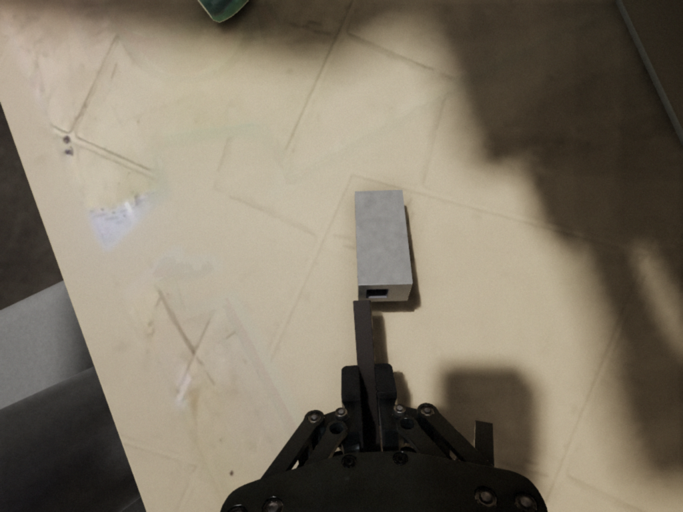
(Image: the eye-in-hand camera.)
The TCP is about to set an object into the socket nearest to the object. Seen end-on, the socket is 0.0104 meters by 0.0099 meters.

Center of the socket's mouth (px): (377, 293)
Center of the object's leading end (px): (362, 300)
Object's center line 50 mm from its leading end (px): (368, 413)
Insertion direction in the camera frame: [-0.01, -0.88, 0.48]
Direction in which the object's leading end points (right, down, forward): [-0.05, -0.99, 0.13]
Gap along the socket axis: 3 mm
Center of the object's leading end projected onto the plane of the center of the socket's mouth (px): (361, 294)
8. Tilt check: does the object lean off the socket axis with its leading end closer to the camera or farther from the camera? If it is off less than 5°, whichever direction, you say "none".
Closer
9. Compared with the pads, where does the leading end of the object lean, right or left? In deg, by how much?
Right, 1.0°
